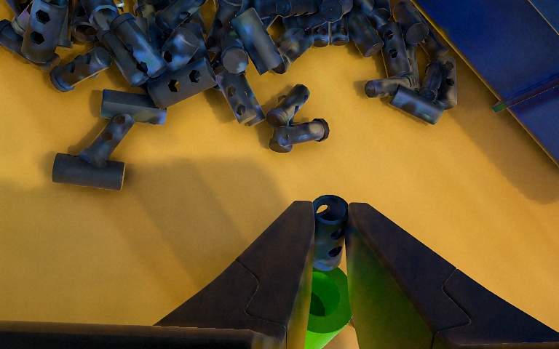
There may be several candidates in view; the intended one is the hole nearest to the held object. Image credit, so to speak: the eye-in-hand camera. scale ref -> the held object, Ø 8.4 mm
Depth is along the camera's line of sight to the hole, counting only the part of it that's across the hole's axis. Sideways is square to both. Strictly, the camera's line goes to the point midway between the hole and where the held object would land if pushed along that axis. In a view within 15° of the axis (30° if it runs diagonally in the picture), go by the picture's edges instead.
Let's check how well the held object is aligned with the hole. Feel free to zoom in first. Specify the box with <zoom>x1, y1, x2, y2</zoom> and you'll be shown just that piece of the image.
<zoom>230, 149, 430, 349</zoom>
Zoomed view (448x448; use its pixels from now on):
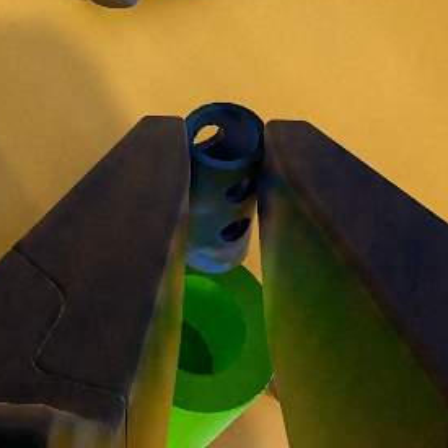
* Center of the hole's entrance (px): [196, 323]
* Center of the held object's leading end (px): [211, 241]
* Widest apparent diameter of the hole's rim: 108 px
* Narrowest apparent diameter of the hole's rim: 91 px
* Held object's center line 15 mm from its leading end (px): [222, 154]
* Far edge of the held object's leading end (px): [231, 215]
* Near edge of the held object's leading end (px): [190, 268]
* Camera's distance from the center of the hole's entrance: 12.0 cm
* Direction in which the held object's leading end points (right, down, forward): [-0.01, 0.70, 0.72]
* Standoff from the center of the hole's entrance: 2 mm
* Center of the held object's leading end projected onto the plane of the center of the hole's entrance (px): [204, 251]
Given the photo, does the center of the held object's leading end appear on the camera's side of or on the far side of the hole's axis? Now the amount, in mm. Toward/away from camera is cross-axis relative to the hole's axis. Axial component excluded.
Far side, 8 mm
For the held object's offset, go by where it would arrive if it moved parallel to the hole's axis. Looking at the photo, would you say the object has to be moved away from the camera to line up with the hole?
No
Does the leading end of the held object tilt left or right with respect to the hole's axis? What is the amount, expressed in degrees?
Right, 16°
